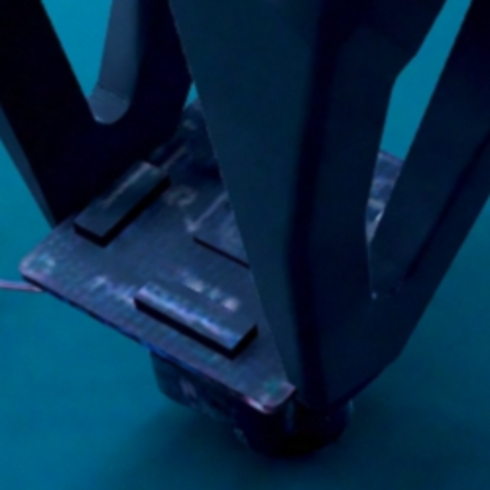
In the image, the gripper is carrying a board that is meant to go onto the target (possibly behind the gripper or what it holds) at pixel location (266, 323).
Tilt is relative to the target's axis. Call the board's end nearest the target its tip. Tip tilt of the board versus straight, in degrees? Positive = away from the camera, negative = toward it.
+13°
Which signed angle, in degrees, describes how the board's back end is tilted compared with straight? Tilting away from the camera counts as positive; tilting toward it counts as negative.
-13°
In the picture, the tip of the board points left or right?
left
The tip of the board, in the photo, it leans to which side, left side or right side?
left
